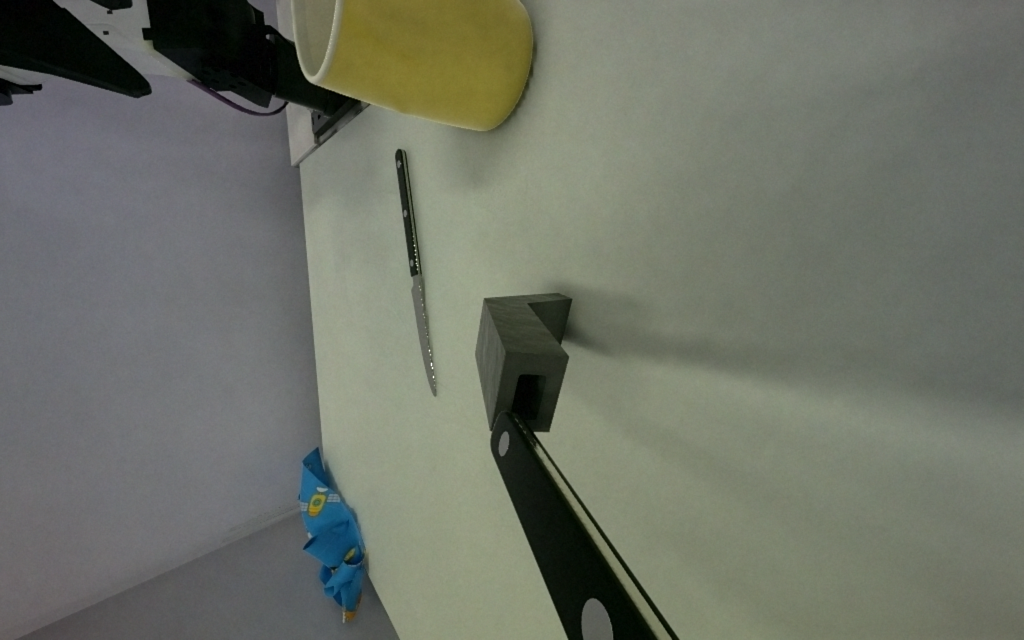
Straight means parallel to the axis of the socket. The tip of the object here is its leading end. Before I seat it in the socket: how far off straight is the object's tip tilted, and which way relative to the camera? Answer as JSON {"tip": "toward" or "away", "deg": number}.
{"tip": "away", "deg": 9}

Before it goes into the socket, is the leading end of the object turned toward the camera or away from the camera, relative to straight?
away

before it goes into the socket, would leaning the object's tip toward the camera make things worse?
no

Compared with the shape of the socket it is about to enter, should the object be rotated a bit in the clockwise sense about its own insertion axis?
No

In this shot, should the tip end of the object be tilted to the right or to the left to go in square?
It should be tilted to the right.

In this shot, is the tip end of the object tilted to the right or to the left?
It's tilted to the left.

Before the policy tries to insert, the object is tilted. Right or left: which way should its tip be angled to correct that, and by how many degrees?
Right, 8 degrees

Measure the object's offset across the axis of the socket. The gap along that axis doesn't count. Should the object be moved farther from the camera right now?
No

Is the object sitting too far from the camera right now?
Yes

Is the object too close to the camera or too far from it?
Too far

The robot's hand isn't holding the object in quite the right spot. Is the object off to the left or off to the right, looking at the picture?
It's off to the left.

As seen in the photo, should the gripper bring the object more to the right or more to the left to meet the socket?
It should bring it more to the right.

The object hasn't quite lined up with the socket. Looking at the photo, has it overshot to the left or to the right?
It has overshot to the left.
